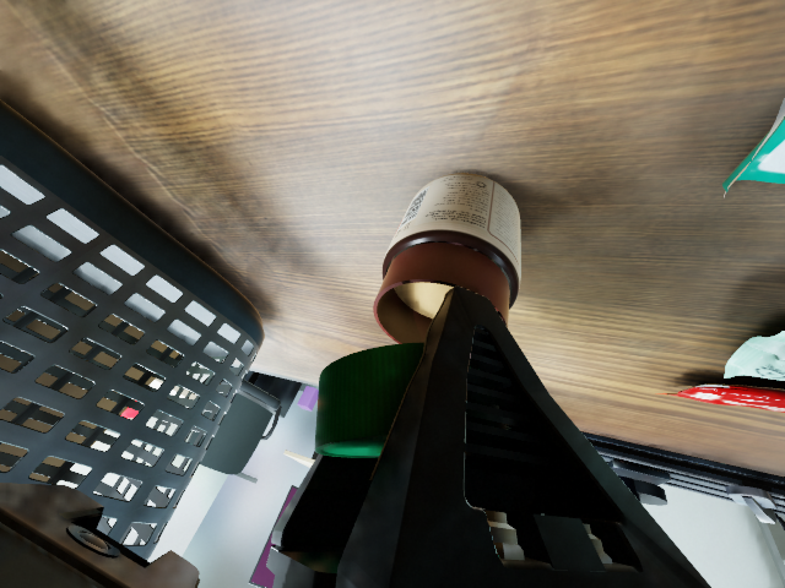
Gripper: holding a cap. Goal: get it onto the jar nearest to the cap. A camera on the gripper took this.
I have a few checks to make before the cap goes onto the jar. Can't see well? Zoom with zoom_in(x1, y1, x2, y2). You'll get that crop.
zoom_in(200, 190, 530, 520)
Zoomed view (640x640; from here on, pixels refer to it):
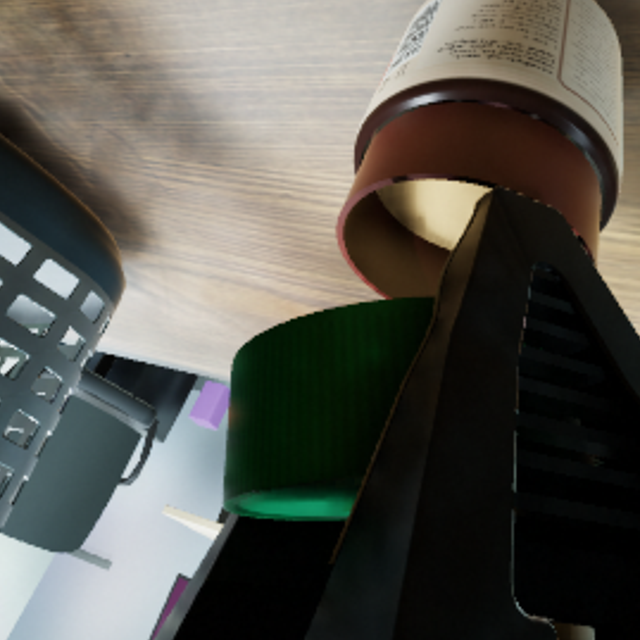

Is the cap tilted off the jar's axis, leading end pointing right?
No

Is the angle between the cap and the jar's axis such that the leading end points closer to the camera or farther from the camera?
Closer

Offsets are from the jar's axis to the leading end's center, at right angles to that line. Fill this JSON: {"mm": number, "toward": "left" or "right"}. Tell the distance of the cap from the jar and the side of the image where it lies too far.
{"mm": 5.9, "toward": "left"}

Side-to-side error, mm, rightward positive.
-5.9 mm

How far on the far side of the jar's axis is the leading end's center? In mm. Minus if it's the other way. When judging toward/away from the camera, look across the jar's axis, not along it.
2.1

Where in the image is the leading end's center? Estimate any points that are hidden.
[402, 366]

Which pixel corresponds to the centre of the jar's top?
[457, 264]

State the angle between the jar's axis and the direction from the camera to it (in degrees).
56°

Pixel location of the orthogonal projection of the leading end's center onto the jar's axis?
[431, 371]

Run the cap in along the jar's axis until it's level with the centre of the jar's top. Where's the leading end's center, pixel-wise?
[431, 263]
